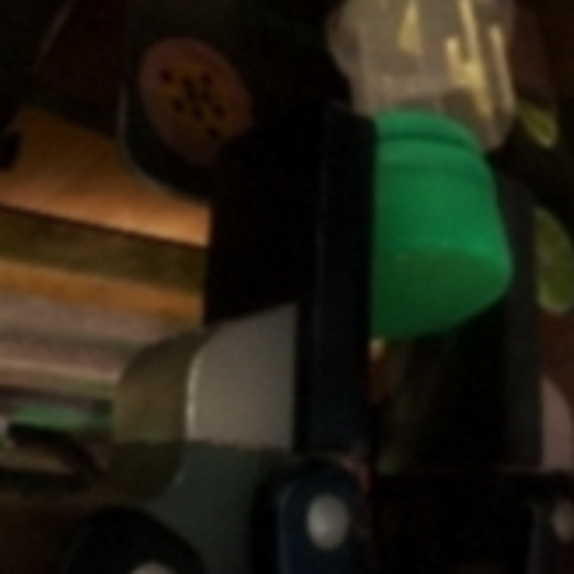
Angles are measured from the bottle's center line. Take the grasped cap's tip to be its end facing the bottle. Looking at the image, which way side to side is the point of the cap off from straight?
Left
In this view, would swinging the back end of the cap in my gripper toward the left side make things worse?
No
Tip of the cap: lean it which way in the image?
Right
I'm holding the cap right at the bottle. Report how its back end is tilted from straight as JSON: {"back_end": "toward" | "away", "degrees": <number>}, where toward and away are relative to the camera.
{"back_end": "toward", "degrees": 3}
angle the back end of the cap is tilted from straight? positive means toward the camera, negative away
+3°
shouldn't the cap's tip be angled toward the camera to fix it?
yes
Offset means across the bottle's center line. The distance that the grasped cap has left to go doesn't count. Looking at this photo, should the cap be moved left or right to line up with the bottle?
It should be moved right.
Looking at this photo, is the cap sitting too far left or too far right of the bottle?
It's sitting too far left.
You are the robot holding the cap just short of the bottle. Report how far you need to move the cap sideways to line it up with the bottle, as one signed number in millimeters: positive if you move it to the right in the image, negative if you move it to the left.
+7.5 mm
